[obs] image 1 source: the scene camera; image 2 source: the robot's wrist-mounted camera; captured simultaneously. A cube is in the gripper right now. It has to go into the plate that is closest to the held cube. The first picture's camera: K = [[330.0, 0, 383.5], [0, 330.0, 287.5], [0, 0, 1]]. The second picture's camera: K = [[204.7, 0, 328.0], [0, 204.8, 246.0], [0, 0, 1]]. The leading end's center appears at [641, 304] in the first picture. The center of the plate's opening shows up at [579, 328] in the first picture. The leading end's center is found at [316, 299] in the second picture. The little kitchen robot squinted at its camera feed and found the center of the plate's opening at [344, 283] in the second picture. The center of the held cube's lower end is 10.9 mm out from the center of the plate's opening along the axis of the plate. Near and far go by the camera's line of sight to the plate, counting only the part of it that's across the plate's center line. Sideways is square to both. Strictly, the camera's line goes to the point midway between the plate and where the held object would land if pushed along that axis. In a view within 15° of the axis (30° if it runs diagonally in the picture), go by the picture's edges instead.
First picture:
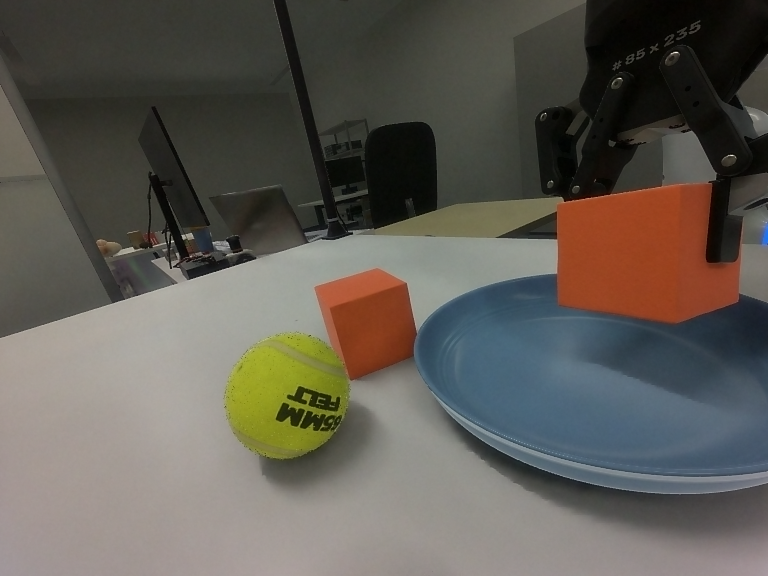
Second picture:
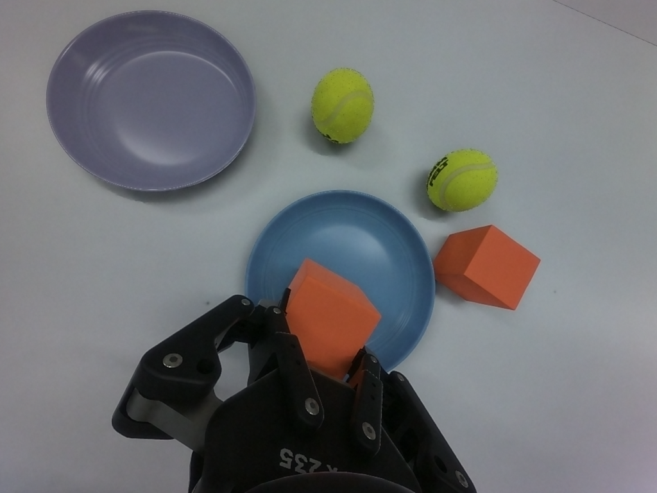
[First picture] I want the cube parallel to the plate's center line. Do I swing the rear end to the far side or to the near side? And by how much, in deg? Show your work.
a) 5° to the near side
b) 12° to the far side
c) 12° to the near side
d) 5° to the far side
If it were straight, the cube would be seen about 66° from end-on
It's seen about 78° from end-on
Its rear end leans 78 - 66 = 12° to the far side, so its leading end points to the near side
So: c

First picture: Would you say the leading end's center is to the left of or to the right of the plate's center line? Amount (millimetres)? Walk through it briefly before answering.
Leading end at [641, 304], plate at [579, 328]
Gap along the axis ≈ 10.9 mm
Pushed straight in, it lands at [640, 321]
Its miss has a component of 60.6 px right
Scale that way ≈ 2.06 px/mm
Offset = 60.6 / 2.06 = 29.4 mm
So: 29.4 mm right

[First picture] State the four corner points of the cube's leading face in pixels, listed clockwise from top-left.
[556, 306], [618, 291], [739, 302], [675, 324]

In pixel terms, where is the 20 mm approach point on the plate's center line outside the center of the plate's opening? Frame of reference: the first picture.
[579, 297]

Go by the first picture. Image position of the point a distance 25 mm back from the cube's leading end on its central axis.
[641, 260]

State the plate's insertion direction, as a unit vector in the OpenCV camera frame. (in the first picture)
[0.19, 0.93, 0.32]

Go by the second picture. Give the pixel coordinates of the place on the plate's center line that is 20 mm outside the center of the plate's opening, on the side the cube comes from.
[348, 285]

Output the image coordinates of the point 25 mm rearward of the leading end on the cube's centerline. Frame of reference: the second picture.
[318, 310]

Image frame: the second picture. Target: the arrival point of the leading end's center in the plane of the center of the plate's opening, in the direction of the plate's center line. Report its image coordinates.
[316, 298]

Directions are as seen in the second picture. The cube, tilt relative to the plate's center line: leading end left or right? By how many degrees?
1° left
